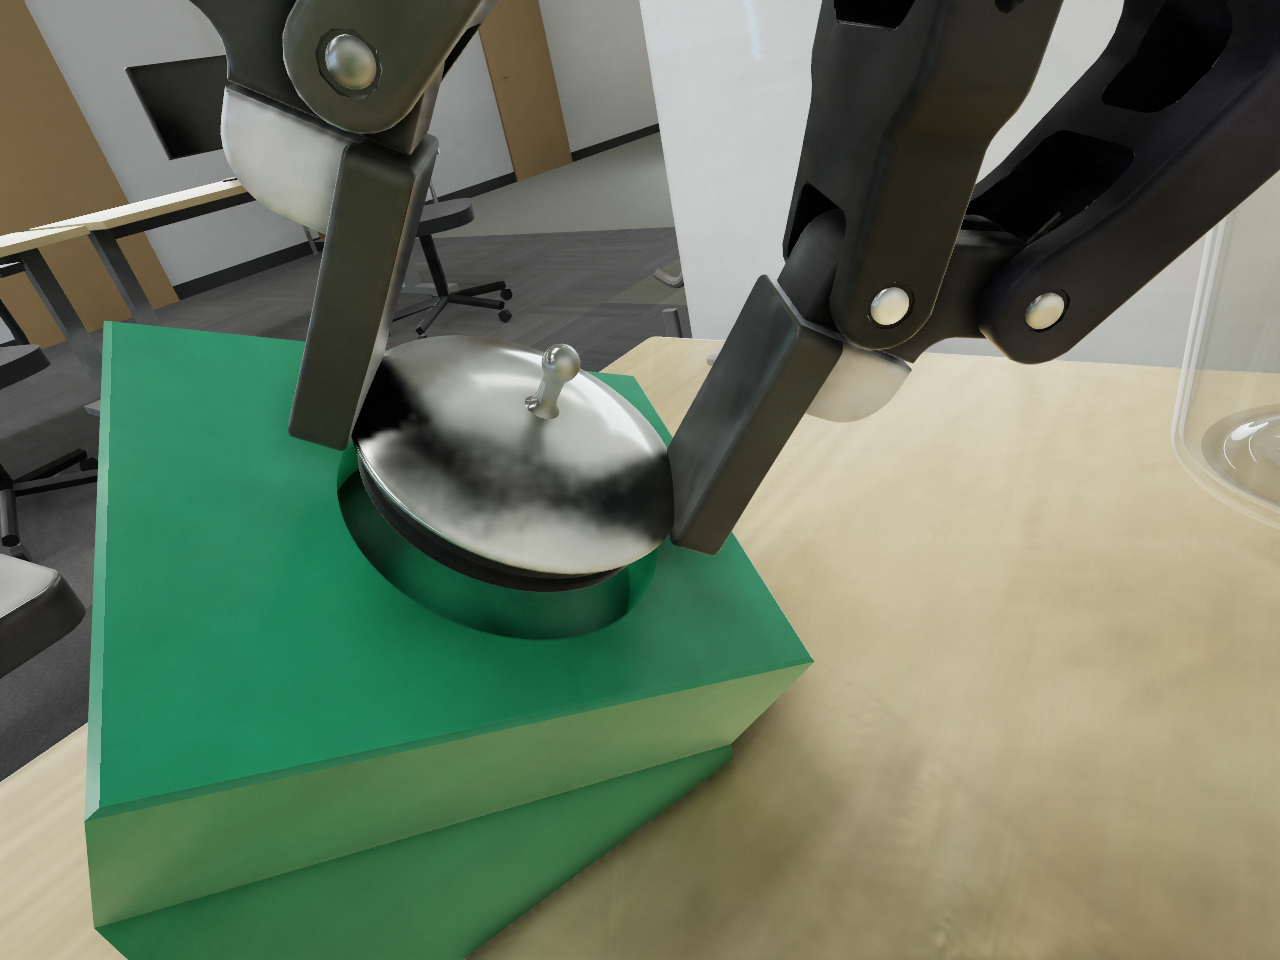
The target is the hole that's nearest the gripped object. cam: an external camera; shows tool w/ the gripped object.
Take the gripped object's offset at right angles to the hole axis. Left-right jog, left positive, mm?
-1.4 mm
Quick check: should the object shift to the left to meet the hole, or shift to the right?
It should shift to the right.
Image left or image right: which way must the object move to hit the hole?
Image right
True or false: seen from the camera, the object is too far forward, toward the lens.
True
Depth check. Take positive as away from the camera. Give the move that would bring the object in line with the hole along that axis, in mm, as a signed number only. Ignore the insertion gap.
+3.4
